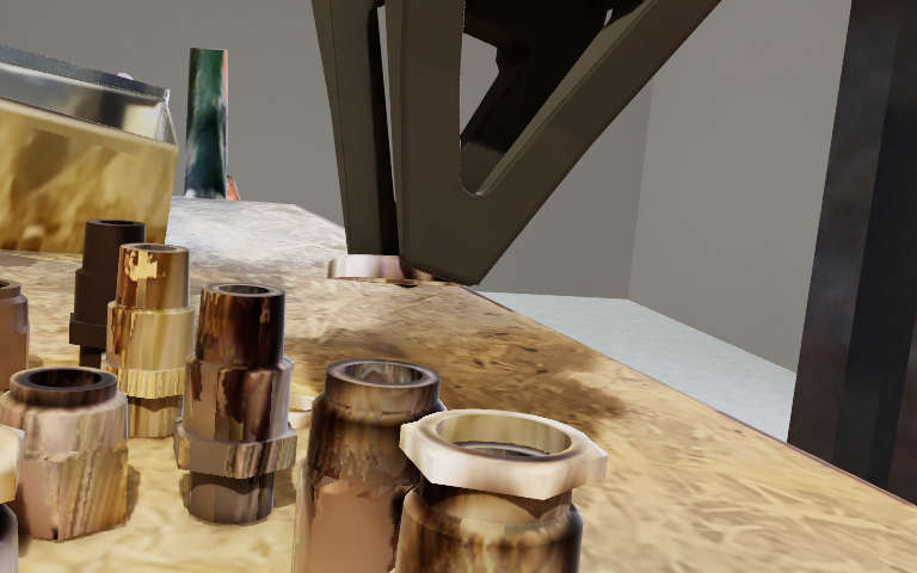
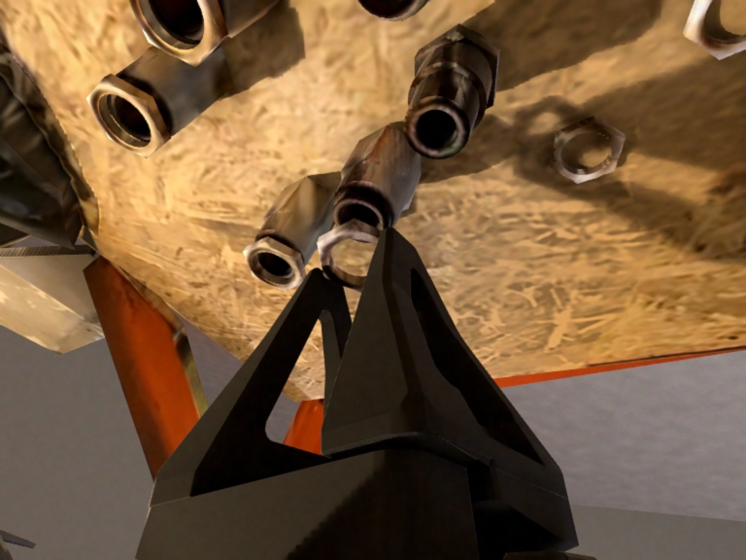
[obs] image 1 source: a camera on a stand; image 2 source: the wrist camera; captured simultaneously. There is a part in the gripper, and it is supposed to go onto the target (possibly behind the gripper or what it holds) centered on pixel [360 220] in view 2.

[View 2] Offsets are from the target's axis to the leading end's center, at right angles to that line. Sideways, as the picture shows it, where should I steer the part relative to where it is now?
Further left

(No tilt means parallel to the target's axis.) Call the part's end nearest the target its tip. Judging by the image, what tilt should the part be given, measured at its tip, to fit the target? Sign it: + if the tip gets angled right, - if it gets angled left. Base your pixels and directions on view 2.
7°

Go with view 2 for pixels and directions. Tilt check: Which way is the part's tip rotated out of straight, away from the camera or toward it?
The tip is rotated 8° away from the camera.

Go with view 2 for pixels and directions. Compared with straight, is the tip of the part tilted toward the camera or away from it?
The tip is tilted 8° away from the camera.

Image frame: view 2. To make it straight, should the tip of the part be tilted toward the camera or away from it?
The tip should be tilted 8° toward the camera.
